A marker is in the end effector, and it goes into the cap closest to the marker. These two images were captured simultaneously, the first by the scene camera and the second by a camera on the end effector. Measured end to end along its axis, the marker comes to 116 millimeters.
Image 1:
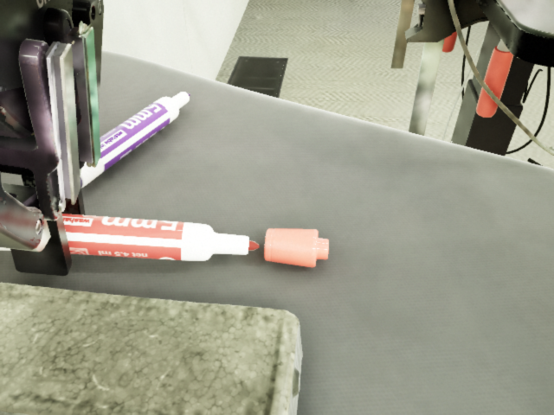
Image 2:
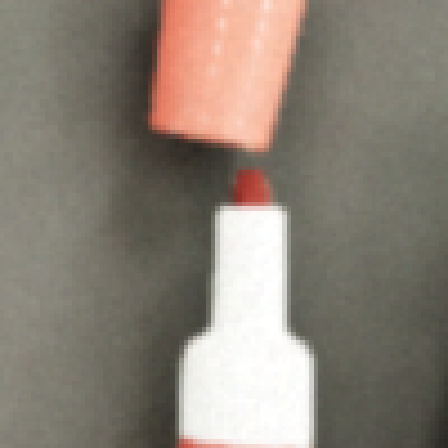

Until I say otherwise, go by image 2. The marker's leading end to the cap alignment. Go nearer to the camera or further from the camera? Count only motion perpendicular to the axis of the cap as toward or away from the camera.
further
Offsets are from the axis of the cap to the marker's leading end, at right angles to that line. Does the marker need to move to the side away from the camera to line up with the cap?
Yes
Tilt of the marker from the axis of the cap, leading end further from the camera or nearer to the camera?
further
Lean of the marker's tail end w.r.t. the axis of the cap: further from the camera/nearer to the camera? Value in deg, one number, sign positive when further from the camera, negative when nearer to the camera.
-7
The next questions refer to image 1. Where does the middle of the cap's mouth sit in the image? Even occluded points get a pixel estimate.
(266, 244)
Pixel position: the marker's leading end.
(258, 246)
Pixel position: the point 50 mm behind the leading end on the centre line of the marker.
(149, 239)
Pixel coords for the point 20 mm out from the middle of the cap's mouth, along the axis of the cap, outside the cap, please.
(225, 241)
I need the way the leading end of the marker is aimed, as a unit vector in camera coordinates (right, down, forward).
[0.99, 0.07, 0.12]
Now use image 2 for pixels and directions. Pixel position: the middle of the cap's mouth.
(208, 139)
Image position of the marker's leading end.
(251, 169)
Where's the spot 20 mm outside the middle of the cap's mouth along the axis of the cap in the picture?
(180, 284)
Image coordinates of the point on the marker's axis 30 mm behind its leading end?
(246, 398)
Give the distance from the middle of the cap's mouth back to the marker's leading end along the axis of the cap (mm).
3 mm
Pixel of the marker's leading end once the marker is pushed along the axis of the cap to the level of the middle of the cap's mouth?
(254, 149)
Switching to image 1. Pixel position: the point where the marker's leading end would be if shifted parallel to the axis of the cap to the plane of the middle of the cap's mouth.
(264, 246)
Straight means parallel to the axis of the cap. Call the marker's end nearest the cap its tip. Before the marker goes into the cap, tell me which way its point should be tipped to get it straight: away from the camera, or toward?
Toward
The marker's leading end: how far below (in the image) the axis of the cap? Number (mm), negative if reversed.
1
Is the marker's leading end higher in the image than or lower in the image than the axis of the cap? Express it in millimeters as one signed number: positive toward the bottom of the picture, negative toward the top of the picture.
1
